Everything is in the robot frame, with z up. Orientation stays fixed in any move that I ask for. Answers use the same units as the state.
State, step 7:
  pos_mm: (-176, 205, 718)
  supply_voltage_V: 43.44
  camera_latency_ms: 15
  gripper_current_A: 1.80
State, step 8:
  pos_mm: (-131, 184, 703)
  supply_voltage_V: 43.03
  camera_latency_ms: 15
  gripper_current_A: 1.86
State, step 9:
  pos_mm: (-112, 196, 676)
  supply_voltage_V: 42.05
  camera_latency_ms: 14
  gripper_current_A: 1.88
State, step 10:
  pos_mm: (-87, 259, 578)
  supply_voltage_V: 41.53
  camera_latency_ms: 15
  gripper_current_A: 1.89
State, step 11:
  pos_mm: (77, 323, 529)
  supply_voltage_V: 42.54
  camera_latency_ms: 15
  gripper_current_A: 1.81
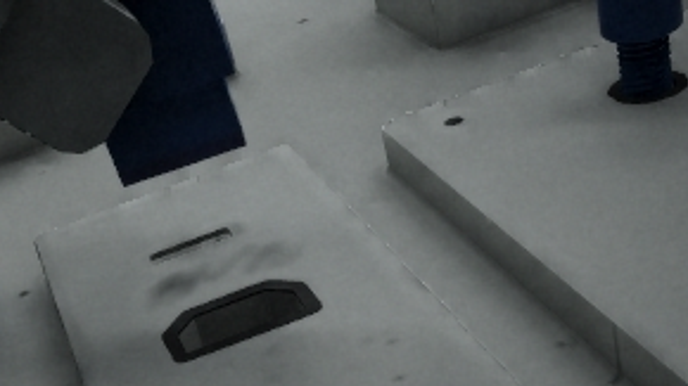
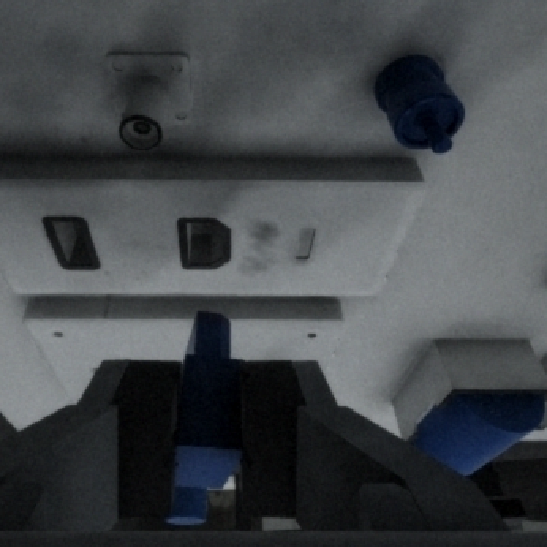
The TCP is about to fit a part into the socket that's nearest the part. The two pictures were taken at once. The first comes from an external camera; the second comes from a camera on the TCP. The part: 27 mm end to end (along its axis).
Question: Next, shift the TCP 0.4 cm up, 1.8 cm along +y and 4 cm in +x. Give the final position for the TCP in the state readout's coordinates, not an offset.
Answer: (117, 341, 533)
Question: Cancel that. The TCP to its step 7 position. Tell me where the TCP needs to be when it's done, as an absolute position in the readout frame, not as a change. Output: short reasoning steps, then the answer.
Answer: Now at (77, 323, 529)
Move by (-253, -118, 189)
x: 77 - 253 = -176
y: 323 - 118 = 205
z: 529 + 189 = 718
So: (-176, 205, 718)
